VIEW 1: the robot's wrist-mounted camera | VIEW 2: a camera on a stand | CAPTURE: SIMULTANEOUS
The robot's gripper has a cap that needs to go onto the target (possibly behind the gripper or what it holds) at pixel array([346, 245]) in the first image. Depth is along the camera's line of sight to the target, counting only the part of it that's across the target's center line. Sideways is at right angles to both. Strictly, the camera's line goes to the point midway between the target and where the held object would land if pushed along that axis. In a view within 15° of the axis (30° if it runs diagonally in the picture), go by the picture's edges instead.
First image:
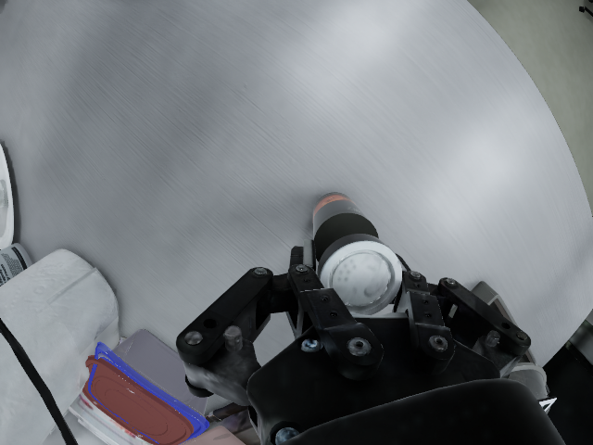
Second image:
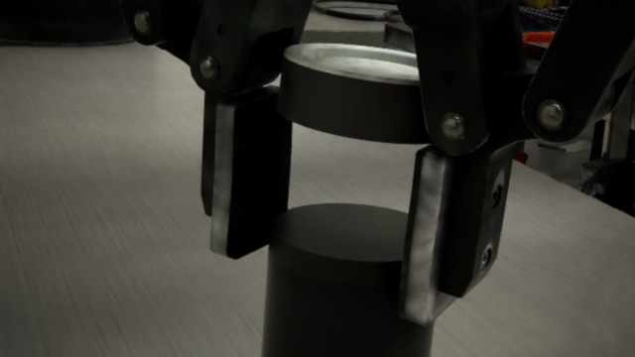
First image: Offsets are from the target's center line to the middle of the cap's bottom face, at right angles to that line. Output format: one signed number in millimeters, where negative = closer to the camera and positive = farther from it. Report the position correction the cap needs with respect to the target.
-4.5

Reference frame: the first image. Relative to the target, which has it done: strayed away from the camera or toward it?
away

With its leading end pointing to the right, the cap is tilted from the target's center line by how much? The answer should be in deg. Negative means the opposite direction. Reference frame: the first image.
-3

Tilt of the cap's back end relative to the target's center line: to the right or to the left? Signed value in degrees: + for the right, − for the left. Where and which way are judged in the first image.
3

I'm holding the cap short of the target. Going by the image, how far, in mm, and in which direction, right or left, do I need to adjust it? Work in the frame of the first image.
0.7 mm, left

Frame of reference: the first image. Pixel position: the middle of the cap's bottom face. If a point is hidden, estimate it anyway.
(356, 271)

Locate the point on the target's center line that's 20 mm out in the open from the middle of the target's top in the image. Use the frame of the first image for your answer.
(351, 258)

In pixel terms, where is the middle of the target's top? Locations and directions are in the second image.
(357, 229)

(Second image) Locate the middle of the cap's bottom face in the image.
(368, 119)

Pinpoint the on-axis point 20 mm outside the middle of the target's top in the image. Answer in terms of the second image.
(364, 145)

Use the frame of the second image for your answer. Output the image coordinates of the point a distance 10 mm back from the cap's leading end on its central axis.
(375, 74)

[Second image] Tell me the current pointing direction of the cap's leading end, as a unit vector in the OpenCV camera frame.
[-0.12, 0.95, 0.28]

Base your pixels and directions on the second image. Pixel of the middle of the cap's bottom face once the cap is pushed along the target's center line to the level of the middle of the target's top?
(358, 236)

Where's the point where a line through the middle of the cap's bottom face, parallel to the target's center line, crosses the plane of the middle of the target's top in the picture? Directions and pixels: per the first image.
(349, 251)

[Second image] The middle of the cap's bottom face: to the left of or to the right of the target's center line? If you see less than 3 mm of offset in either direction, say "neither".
neither
